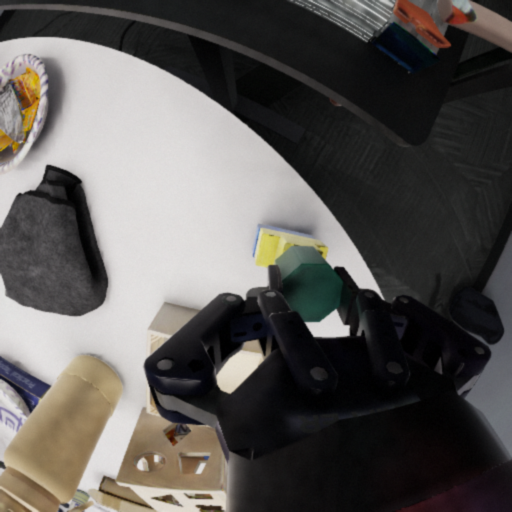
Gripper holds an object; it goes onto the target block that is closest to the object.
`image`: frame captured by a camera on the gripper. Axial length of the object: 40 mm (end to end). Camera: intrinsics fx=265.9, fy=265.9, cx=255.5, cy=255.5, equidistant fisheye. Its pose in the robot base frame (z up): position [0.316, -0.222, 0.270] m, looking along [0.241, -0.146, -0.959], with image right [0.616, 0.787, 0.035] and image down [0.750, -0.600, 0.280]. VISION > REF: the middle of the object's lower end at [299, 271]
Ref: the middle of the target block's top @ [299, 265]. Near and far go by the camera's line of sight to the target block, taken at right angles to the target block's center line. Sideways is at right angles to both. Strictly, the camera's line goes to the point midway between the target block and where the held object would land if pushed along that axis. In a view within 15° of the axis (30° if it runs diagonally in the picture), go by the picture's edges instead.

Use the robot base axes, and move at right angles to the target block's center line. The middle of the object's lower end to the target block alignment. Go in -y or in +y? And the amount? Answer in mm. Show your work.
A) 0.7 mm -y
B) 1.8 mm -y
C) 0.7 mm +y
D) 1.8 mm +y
Move right ≈ 1.9 mm, along [0.11, 0.99, 0.00]
Move away from the camera ≈ 0.7 mm, along [0.99, -0.11, 0.00]
y: 1.9 × 0.99 + 0.7 × -0.11 = 1.8 mm
Answer: D

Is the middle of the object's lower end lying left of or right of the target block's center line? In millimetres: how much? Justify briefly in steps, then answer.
Leading end at [299, 271], target block at [299, 265]
Gap along the axis ≈ 11.0 mm
Pushed straight on, it lands at [297, 266]
Its miss has a component of 2.5 px left
Scale that way ≈ 1.33 px/mm
Offset = 2.5 / 1.33 = 1.9 mm
Answer: left, 1.9 mm

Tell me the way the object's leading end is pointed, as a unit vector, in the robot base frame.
[0.01, 0.02, -1.00]

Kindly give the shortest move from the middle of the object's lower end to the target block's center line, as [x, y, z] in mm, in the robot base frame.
[0.9, 1.8, 0.0]

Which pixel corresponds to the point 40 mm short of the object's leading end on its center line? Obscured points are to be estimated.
[311, 294]

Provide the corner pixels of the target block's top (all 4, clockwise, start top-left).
[285, 242], [324, 251], [312, 287], [274, 279]

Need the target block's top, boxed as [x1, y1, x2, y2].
[274, 242, 324, 287]

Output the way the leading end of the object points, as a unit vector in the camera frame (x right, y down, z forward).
[-0.01, -0.28, 0.96]

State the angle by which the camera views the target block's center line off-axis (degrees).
22°

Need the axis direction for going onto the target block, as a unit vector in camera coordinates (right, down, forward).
[-0.04, -0.28, 0.96]

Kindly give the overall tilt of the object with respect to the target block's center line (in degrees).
1°
